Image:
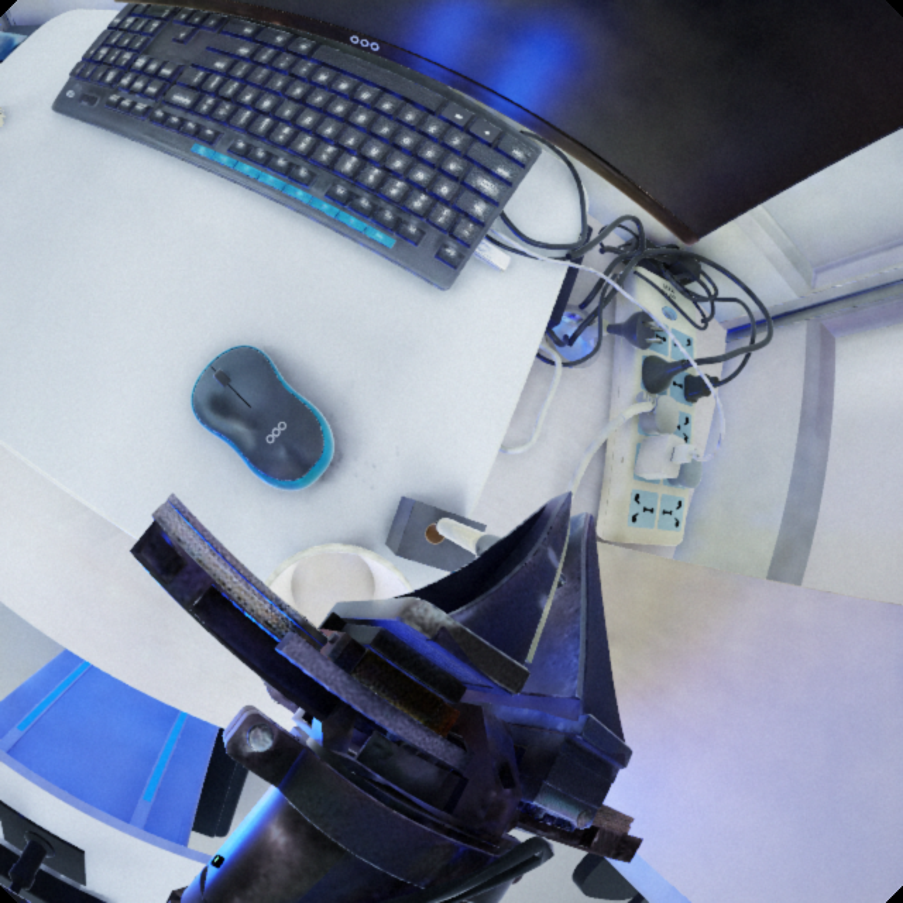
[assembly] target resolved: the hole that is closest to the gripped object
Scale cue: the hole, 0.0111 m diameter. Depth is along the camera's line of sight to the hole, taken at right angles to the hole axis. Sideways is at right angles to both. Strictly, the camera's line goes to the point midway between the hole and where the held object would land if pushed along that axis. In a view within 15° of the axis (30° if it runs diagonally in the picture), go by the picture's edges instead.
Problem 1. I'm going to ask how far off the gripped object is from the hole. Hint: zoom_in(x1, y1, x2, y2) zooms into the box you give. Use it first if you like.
zoom_in(340, 430, 490, 580)
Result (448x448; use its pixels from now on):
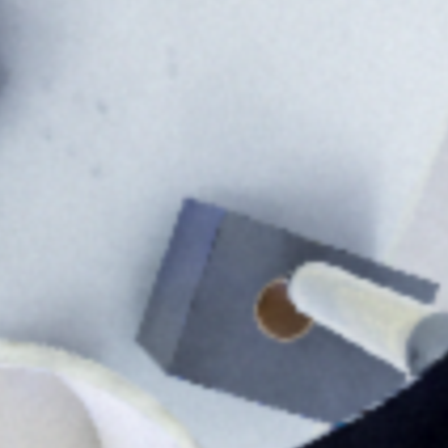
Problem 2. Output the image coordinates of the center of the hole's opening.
(286, 309)
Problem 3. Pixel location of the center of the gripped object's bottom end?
(300, 281)
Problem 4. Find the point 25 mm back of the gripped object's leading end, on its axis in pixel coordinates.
(335, 298)
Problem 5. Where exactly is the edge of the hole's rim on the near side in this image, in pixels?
(260, 296)
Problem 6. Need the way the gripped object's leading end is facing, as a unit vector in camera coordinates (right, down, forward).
[-0.26, 0.04, 0.96]
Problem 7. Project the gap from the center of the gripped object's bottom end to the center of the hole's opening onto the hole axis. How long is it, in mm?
Can't tell exactly from this far: roughly 0 to 11 mm. A closer look would help.
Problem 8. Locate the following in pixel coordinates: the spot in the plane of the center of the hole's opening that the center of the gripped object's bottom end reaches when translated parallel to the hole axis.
(297, 280)
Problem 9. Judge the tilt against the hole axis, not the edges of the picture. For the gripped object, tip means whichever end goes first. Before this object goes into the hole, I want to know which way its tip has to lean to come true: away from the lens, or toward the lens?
Toward the lens
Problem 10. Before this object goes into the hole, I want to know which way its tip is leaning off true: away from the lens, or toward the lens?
Away from the lens
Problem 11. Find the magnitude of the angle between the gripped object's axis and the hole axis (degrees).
3
